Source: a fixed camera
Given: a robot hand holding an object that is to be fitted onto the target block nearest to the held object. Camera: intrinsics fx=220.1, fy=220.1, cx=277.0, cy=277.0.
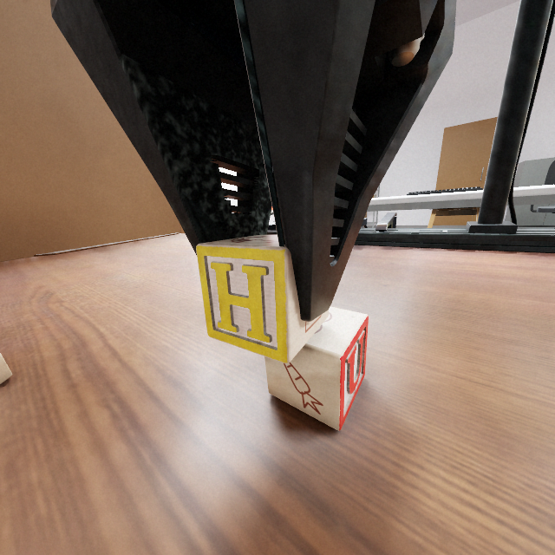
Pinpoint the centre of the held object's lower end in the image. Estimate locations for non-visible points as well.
(272, 327)
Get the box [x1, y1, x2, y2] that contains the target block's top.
[260, 298, 369, 358]
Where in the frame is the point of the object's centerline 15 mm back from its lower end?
(270, 284)
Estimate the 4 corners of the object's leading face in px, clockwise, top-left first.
(206, 337), (261, 304), (329, 318), (289, 366)
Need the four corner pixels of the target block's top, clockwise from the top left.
(260, 330), (301, 298), (369, 313), (341, 358)
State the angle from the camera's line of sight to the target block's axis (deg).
60
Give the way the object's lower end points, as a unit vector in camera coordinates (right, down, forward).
[0.04, 0.96, 0.26]
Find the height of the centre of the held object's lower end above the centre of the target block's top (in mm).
3.5
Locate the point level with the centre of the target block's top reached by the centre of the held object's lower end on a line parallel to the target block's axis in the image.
(272, 336)
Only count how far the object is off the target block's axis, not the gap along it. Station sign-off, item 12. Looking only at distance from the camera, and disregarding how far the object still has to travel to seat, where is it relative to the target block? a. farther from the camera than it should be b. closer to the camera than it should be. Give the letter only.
b
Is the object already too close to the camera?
Yes
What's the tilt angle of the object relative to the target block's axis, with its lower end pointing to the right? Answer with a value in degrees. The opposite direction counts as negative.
-2
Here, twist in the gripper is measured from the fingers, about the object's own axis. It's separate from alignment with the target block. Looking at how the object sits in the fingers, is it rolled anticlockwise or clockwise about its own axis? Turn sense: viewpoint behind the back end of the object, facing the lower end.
Anticlockwise
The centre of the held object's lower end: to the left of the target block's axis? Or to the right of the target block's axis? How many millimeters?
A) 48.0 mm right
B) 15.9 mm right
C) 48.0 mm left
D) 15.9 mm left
D
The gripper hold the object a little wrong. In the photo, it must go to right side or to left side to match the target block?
Right side
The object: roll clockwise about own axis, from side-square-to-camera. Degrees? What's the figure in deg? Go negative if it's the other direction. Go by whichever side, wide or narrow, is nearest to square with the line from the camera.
34
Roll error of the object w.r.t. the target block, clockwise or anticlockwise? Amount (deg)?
5 degrees anticlockwise
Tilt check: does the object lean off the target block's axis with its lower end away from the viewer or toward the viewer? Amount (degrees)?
3 degrees toward
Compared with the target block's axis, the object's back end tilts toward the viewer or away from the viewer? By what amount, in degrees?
3 degrees away
